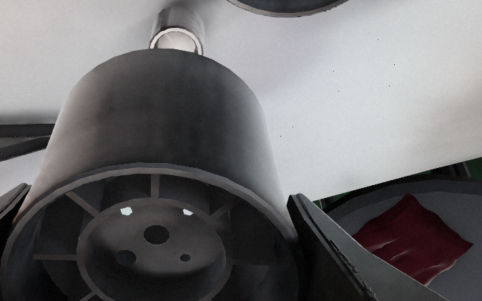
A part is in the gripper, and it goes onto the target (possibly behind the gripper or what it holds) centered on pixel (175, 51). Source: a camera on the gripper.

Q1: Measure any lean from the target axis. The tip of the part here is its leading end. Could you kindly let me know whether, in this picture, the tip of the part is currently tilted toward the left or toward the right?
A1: The tip is tilted toward the left.

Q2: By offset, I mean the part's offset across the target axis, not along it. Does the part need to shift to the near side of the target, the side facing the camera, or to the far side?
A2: far
